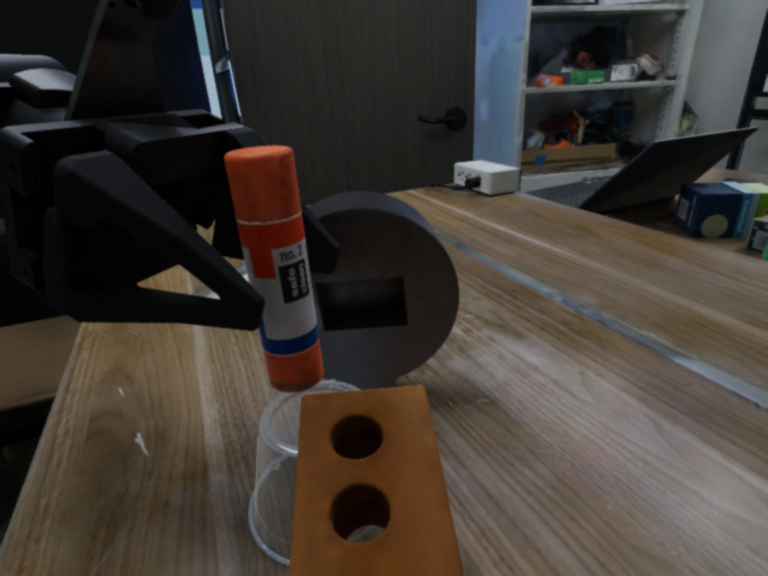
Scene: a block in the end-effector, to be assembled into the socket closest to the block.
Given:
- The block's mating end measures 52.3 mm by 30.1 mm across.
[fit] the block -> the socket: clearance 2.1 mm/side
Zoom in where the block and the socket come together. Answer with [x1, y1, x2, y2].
[140, 166, 550, 576]
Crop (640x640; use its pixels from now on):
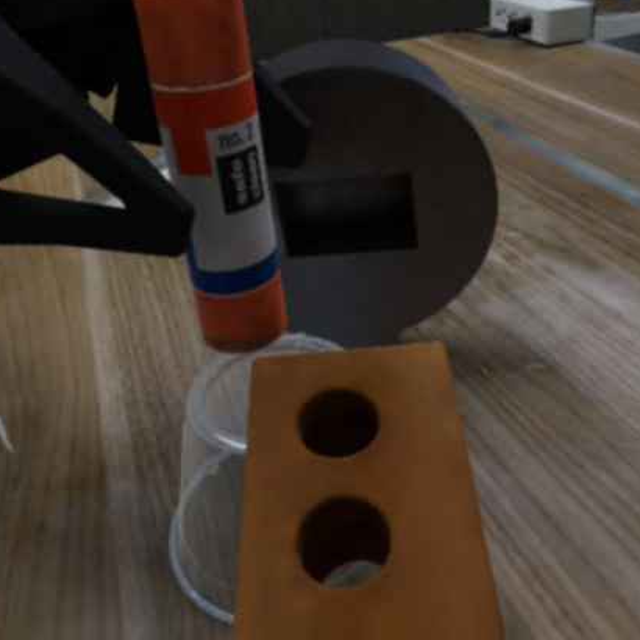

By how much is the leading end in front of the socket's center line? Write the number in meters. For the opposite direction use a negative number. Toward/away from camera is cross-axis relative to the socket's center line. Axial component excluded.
0.0005

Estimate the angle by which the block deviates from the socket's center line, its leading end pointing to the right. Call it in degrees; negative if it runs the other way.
-0.3

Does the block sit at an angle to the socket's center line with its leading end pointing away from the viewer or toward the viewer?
Toward

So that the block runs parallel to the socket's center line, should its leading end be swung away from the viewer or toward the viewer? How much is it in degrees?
Away, 13.6 degrees
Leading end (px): (355, 383)
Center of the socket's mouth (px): (347, 216)
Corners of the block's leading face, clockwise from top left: (251, 355), (452, 339), (448, 408), (266, 423)
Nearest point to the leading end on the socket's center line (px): (357, 384)
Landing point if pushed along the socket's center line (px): (346, 215)
